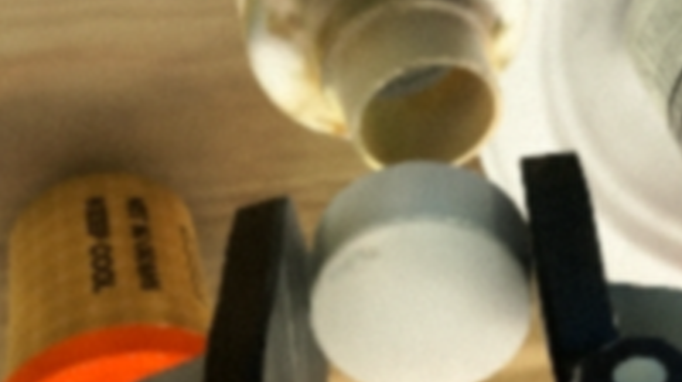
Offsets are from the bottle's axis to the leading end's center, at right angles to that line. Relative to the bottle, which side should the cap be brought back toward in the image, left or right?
Right
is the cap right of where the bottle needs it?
no
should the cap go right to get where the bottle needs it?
yes
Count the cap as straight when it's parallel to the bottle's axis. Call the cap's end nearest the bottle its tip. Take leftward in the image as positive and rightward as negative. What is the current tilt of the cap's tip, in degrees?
-11°
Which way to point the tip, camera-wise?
Toward the camera.
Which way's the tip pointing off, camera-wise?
Away from the camera.
